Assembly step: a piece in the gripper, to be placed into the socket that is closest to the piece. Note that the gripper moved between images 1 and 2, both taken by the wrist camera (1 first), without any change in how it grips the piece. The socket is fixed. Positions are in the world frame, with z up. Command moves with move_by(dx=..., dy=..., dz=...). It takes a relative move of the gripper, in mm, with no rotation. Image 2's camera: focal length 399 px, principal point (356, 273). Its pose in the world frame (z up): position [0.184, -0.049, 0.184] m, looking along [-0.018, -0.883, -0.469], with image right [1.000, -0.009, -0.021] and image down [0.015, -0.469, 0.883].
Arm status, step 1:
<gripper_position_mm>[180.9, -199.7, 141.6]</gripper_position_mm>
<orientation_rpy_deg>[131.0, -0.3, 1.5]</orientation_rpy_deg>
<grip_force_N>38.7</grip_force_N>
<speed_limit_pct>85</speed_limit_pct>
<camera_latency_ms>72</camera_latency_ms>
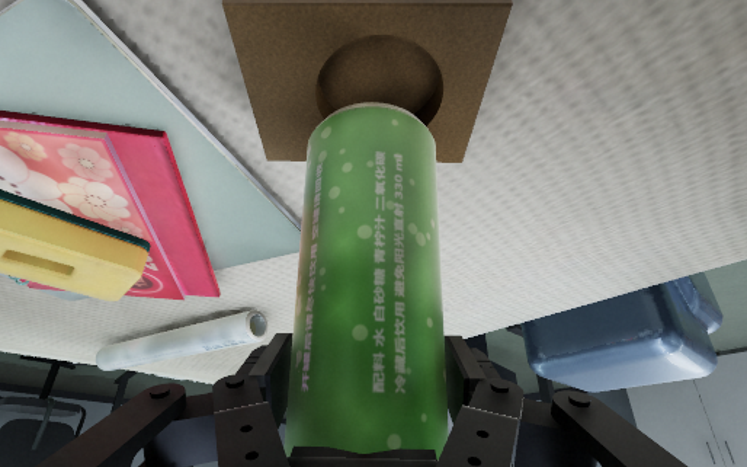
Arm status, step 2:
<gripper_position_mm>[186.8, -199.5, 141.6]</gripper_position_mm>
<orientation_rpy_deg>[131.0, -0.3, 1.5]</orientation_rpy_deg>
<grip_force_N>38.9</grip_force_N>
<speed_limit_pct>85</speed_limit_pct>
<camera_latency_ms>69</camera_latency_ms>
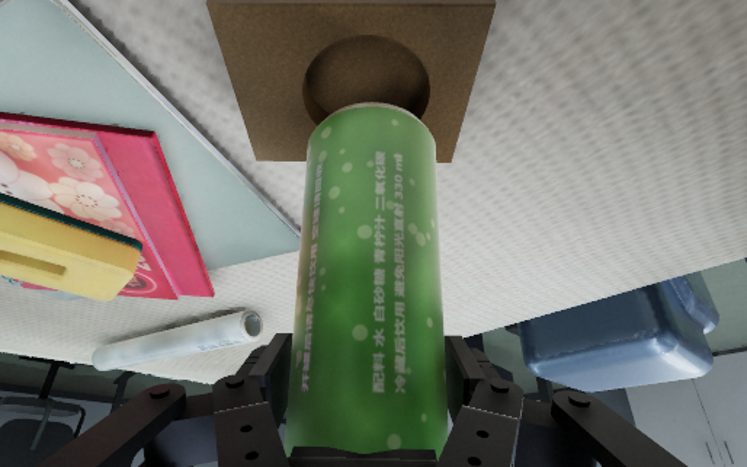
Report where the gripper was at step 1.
[180.9, -199.7, 141.6]
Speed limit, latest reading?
85%
